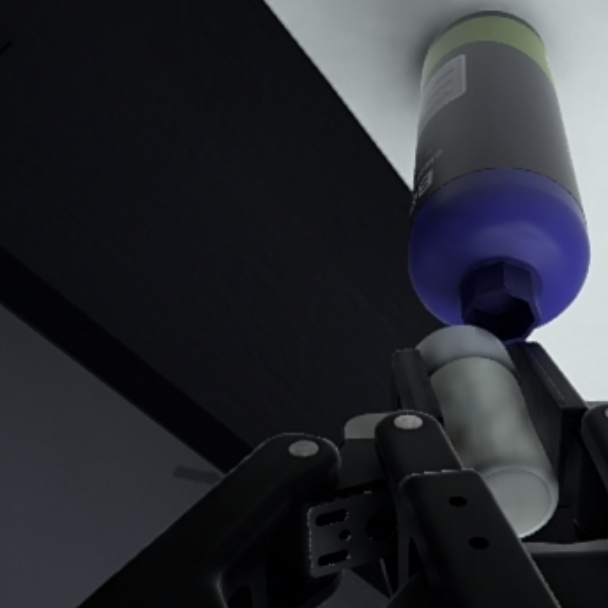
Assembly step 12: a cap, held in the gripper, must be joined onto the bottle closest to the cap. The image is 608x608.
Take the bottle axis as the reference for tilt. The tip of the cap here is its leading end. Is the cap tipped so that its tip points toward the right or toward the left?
Its tip points toward the left.
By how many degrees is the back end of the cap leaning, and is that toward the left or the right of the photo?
11°, toward the right.
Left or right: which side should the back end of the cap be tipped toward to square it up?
Left
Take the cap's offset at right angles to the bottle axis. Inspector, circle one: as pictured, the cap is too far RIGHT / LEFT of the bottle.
Left
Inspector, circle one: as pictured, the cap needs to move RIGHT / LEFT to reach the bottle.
Right
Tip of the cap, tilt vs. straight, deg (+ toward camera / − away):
-17°
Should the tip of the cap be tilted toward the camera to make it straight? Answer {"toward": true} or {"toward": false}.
{"toward": true}
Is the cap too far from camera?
Yes
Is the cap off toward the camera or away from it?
away
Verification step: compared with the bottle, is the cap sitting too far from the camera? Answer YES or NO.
YES
